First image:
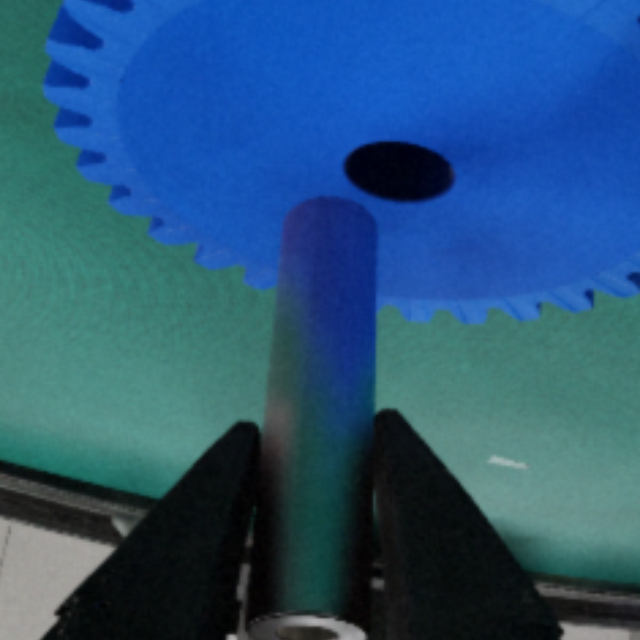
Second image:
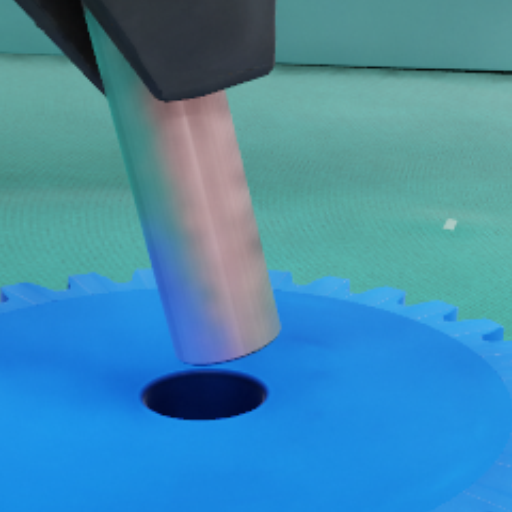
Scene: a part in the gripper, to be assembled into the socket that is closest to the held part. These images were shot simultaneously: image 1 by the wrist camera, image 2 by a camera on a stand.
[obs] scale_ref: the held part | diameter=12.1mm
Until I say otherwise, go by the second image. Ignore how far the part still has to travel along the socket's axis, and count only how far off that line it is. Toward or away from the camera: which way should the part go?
Away from the camera
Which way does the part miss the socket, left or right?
right
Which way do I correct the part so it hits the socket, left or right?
left
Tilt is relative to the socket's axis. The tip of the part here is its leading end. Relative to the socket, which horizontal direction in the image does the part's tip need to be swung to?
Left
